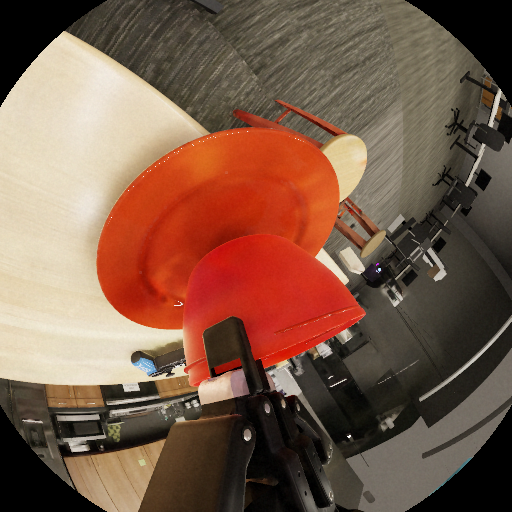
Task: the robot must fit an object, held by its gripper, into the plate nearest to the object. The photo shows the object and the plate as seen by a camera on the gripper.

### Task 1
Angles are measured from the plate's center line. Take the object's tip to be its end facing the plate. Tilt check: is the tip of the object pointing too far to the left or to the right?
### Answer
right
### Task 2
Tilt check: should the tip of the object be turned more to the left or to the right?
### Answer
left
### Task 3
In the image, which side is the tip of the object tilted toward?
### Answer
Right
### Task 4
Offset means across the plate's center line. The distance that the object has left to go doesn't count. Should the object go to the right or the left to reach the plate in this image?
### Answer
The left
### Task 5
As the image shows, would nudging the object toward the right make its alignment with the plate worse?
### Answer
Yes
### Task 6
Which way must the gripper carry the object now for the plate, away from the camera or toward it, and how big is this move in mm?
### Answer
Away from the camera, 12.6 mm.
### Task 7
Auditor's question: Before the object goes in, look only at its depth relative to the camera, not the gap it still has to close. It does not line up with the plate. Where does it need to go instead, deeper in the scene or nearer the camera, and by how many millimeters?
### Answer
Deeper in the scene, 12.6 mm
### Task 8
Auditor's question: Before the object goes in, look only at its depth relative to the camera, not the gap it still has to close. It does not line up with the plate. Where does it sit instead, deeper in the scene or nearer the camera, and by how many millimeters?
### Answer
Nearer the camera, 12.6 mm
